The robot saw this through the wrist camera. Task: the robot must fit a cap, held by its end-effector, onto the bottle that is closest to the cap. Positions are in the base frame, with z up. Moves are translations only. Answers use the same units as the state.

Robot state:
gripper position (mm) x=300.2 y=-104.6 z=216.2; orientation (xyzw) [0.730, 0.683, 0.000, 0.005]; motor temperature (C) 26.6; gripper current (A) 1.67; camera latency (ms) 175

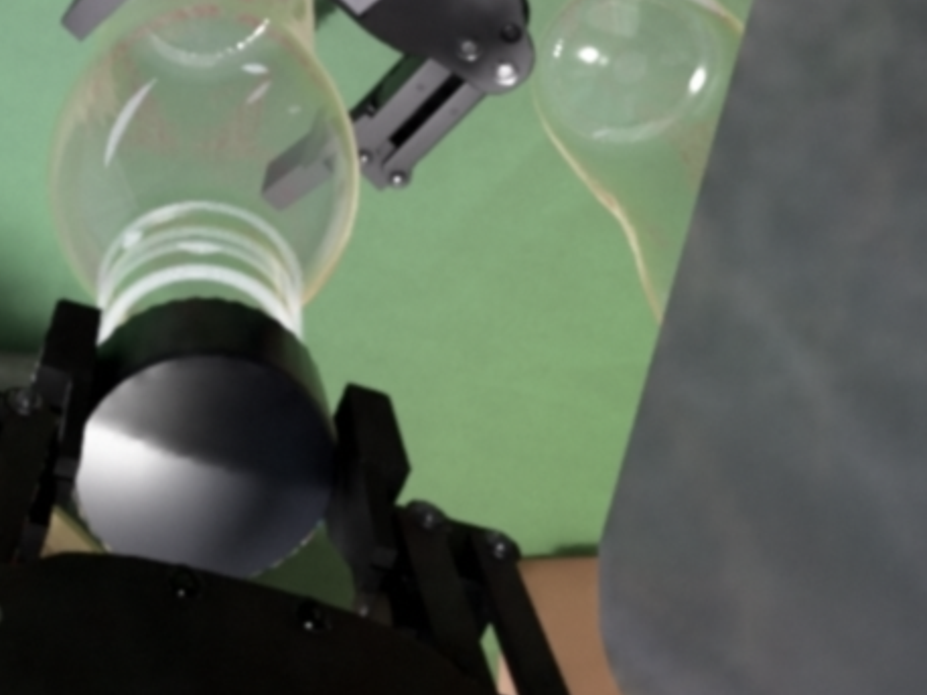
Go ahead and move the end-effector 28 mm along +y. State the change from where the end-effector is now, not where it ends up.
x=0.0 y=28.0 z=0.0
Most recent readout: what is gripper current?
1.67 A
